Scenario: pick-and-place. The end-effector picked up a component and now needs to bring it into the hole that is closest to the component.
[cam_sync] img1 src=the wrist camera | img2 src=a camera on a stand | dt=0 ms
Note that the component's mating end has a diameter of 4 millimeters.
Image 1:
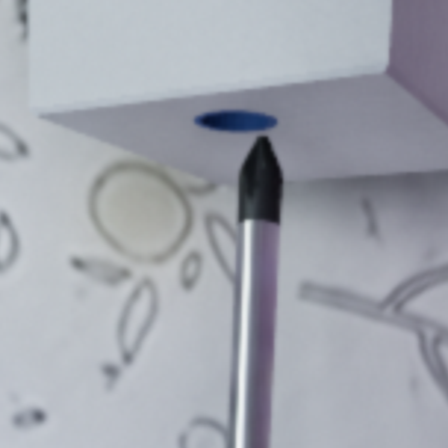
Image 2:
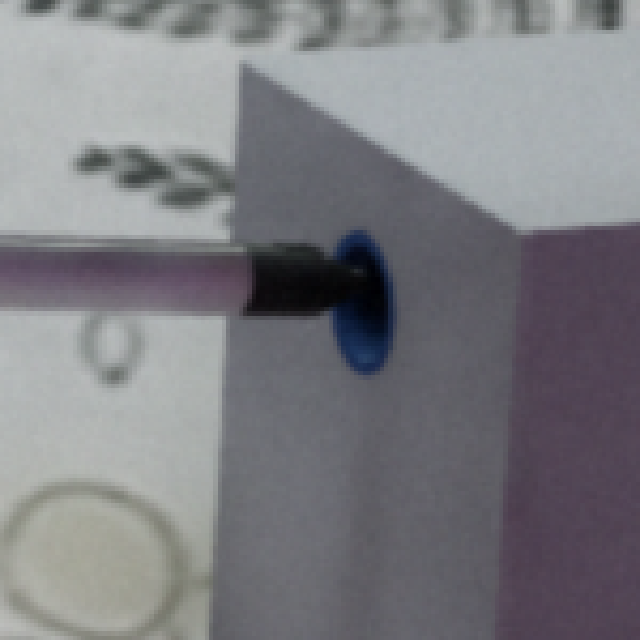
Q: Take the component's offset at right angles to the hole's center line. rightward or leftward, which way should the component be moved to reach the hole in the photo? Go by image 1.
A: leftward

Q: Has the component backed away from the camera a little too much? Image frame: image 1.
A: No

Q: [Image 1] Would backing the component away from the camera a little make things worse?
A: No

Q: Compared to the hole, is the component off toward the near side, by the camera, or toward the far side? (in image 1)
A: Toward the near side, 4.2 mm.

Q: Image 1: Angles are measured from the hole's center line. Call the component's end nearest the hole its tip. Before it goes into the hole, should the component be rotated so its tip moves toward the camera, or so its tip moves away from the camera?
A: It should be rotated so its tip moves toward the camera.

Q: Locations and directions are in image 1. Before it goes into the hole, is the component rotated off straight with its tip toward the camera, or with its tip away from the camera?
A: It's rotated with its tip away from the camera.

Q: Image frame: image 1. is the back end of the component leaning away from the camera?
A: no
